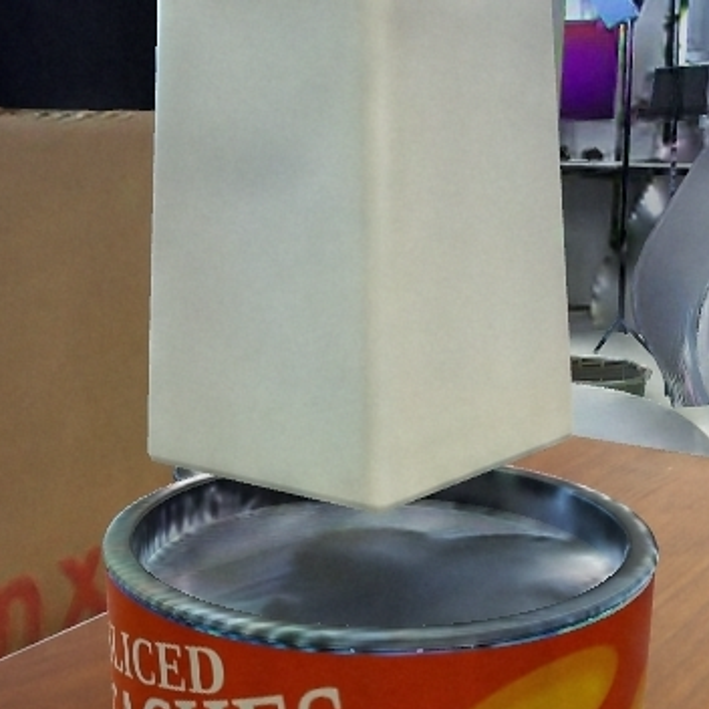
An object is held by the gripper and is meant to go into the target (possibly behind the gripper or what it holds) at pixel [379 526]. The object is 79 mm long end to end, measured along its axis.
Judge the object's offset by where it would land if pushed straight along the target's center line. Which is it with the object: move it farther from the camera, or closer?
Move it farther from the camera, 3.8 mm.

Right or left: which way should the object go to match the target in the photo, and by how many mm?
Right, 1.9 mm

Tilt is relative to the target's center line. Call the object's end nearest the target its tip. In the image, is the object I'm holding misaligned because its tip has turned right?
Yes
